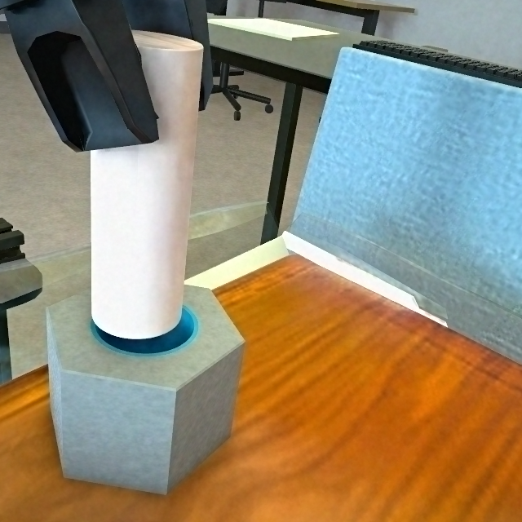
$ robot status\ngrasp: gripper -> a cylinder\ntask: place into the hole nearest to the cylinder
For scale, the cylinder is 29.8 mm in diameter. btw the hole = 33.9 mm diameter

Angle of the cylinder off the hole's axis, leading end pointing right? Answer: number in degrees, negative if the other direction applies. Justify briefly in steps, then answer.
Leading end at (137, 313)
50 mm back along its center line: (142, 174)
If it were straight, that would be at (143, 175)
The difference has a component of 1.2 px left
At about 3.42 px/mm, that's 1.2 / 3.42 = 0.4 mm
Its back end leans asin(0.4 / 50) = 0° that way
So: 0
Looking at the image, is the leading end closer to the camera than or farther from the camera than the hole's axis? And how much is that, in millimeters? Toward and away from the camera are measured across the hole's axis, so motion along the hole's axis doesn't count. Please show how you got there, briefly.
Leading end at (137, 313), hole at (145, 323)
Gap along the axis ≈ 5.8 mm
Pushed straight in, it lands at (136, 327)
Its miss has a component of 4.2 px closer to the camera
Scale that way ≈ 1.67 px/mm
Offset = 4.2 / 1.67 = 2.5 mm
So: 2.5 mm closer
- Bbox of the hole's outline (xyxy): [95, 297, 193, 353]
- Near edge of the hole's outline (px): (144, 353)
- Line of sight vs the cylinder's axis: 56 degrees
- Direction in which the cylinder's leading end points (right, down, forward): [-0.13, 0.87, 0.47]
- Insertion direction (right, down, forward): [-0.14, 0.87, 0.47]
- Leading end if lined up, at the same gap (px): (146, 309)
